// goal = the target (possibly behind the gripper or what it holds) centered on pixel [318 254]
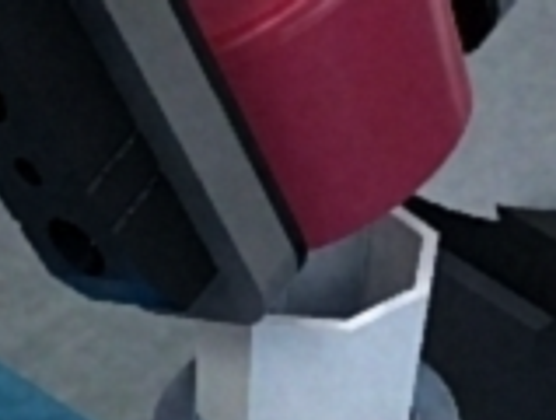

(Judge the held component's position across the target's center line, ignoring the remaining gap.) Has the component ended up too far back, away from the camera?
Yes
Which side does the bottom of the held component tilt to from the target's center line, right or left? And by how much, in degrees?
22° right
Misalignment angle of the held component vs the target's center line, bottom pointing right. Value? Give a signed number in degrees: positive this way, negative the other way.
22
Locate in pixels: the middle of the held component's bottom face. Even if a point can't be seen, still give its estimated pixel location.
(319, 153)
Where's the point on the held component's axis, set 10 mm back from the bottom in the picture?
(285, 59)
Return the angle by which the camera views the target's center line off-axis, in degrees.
55
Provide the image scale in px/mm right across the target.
10.2
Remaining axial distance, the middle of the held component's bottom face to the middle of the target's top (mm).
7 mm
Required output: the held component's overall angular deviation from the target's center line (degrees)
22
